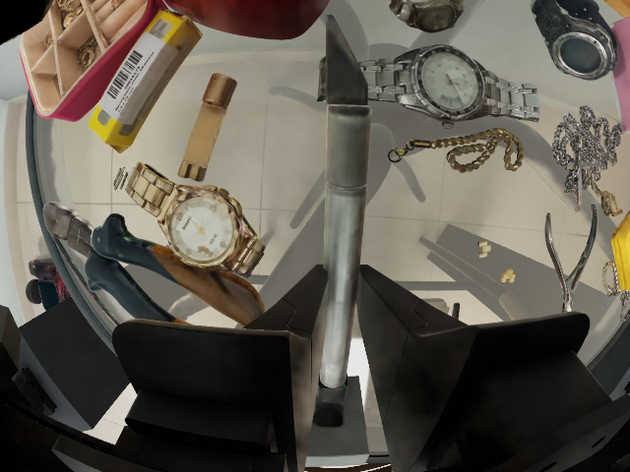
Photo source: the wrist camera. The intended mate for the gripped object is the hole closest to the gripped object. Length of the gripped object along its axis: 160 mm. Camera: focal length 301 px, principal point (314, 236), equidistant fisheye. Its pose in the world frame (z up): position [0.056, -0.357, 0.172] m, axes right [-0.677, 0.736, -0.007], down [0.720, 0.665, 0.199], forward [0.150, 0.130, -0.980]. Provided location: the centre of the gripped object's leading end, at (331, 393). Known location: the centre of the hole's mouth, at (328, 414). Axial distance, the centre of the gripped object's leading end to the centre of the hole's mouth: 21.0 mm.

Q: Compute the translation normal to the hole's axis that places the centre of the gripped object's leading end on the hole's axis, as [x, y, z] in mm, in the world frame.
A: [0.7, 0.2, 2.1]
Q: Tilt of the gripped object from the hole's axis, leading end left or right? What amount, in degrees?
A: right, 1°
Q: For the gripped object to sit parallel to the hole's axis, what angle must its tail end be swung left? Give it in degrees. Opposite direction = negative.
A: -1
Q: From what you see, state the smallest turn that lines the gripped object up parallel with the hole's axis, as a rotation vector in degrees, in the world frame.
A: [-1, 1, -1]
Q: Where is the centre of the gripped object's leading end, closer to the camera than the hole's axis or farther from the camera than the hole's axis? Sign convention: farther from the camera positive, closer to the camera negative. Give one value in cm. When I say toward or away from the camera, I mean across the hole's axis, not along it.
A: 0.2
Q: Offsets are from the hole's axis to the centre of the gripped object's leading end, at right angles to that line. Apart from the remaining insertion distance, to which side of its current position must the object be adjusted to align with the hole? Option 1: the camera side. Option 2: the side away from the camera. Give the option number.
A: 1
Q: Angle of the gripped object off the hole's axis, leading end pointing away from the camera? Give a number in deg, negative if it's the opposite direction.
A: -1
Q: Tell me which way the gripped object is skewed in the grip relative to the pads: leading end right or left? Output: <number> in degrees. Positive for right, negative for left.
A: 0
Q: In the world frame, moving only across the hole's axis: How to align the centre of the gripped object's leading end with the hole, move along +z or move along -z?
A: +z
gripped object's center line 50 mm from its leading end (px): (337, 327)
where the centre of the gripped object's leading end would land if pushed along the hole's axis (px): (329, 411)
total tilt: 2°
